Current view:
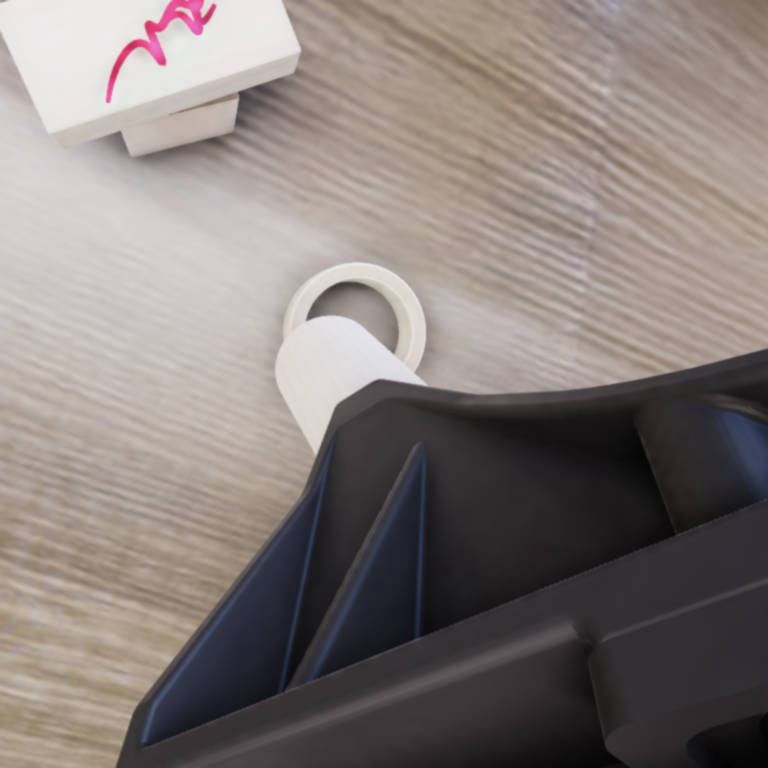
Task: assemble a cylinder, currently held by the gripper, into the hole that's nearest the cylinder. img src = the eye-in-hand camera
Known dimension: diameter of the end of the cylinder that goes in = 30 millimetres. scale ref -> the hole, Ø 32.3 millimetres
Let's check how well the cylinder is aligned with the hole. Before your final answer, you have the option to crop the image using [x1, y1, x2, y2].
[110, 180, 420, 490]
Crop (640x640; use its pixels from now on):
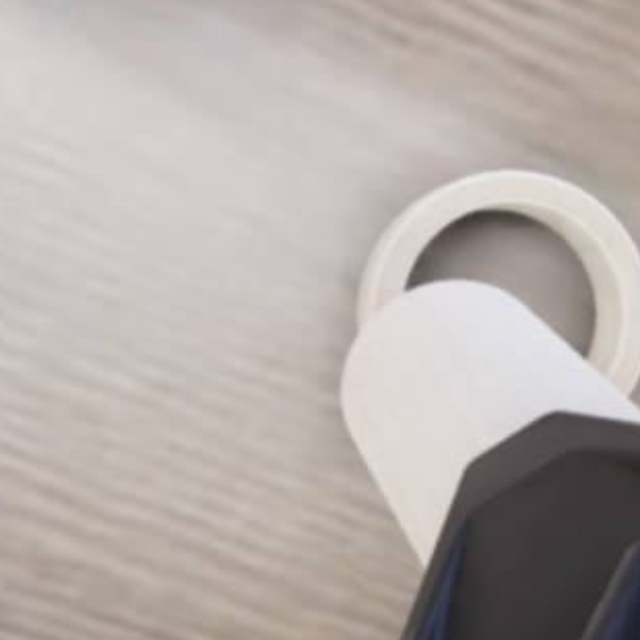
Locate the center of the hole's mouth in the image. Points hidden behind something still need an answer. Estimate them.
(515, 316)
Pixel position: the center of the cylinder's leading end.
(450, 386)
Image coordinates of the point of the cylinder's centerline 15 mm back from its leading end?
(480, 424)
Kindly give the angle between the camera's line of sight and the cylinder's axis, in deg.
24°
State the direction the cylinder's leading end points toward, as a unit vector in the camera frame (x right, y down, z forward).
[-0.33, -0.35, 0.88]
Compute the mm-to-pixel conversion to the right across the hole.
6.8
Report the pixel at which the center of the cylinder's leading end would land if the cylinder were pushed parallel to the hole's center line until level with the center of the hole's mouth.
(439, 381)
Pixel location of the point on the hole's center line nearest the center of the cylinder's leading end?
(529, 317)
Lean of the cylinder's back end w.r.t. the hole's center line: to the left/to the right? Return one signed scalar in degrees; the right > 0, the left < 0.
5
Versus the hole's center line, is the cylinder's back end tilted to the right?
Yes
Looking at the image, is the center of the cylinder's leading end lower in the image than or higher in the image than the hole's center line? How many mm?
Lower, 9.3 mm
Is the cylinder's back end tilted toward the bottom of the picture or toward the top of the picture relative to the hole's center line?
Down
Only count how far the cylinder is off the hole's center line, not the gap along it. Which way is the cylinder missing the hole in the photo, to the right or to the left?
It's missing it to the left.
